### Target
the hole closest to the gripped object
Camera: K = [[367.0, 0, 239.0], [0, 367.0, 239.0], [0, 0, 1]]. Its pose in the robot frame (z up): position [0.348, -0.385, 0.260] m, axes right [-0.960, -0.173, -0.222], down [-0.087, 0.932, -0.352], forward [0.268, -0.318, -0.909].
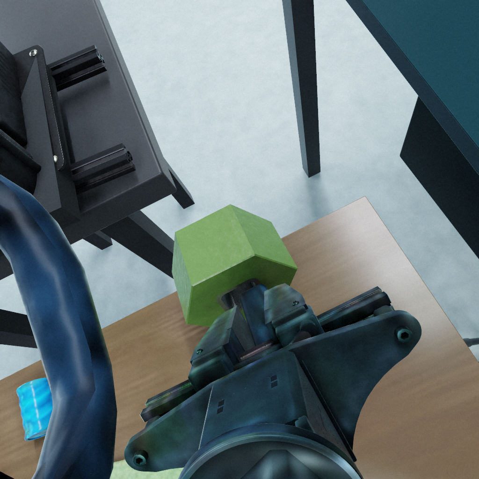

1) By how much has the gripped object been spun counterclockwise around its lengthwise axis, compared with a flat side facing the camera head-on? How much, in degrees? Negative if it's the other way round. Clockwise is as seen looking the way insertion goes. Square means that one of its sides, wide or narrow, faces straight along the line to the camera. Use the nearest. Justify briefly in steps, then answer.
Across its leading end, its midline runs from [242, 300] to [267, 287]
Square to the camera, that would run from [241, 299] to [267, 289]
So it's rolled about 10° counterclockwise
Answer: 10
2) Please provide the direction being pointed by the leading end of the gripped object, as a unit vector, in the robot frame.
[0.49, -0.79, -0.36]
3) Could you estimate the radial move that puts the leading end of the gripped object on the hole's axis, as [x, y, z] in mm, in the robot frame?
[5.6, 4.5, -2.0]
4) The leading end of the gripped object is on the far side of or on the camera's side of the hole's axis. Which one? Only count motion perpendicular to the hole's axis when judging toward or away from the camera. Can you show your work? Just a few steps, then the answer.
Leading end at [254, 294], hole at [241, 296]
Gap along the axis ≈ 3.2 mm
Pushed straight in, it lands at [252, 289]
Its miss has a component of 2.7 px towards the camera
Scale that way ≈ 0.98 px/mm
Offset = 2.7 / 0.98 = 2.8 mm
Answer: Camera's side
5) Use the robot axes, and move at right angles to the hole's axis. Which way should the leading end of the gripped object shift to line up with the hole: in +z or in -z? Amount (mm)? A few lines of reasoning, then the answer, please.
Move right ≈ -6.9 mm, along [-0.84, -0.54, -0.10]
Move away from the camera ≈ 2.8 mm, along [-0.06, 0.27, -0.96]
z: -6.9 × -0.1 + 2.8 × -0.96 = -2.0 mm
Answer: 2.0 mm -z
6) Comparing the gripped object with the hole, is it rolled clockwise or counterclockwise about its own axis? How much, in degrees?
3° counterclockwise
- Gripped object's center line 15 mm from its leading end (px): [263, 316]
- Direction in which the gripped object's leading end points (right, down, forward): [-0.26, -0.65, 0.71]
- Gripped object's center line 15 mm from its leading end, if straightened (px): [265, 317]
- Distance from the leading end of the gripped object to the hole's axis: 7.4 mm
